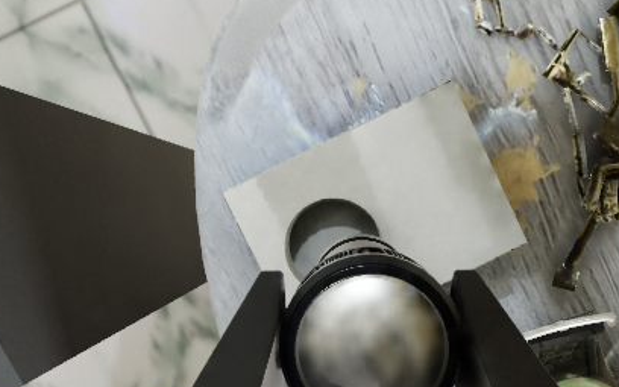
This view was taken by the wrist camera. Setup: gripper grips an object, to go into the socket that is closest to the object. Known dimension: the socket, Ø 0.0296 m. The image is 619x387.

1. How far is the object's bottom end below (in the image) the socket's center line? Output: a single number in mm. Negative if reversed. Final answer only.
9.6

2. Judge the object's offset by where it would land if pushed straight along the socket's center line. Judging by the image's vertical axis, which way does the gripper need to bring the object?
Up

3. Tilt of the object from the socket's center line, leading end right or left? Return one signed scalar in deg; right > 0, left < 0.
0

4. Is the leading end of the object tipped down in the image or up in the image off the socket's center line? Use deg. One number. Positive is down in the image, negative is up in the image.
-1

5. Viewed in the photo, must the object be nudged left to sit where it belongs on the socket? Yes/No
Yes

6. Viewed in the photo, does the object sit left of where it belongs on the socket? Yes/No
No
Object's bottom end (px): (360, 279)
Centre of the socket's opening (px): (333, 247)
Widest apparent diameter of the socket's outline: 98 px
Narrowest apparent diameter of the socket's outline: 97 px
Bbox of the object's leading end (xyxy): [315, 234, 406, 324]
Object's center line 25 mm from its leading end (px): (362, 290)
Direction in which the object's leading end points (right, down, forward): [-0.06, -0.11, 0.99]

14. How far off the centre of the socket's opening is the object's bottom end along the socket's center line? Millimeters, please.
Hard to tell from nearly end-on: probably 0 to 22 mm. A look from the side would help.
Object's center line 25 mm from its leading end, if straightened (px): (362, 289)
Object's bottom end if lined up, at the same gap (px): (333, 247)
